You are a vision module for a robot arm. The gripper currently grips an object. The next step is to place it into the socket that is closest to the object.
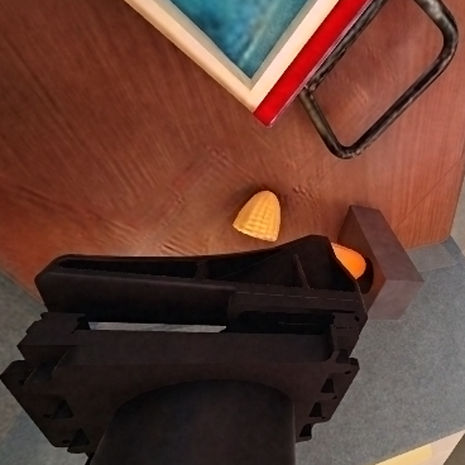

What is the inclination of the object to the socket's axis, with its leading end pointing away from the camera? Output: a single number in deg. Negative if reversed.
2
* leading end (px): (364, 265)
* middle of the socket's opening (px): (364, 275)
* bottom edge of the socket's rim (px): (363, 294)
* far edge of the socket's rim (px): (356, 274)
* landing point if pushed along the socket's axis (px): (367, 266)
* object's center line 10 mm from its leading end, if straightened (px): (352, 264)
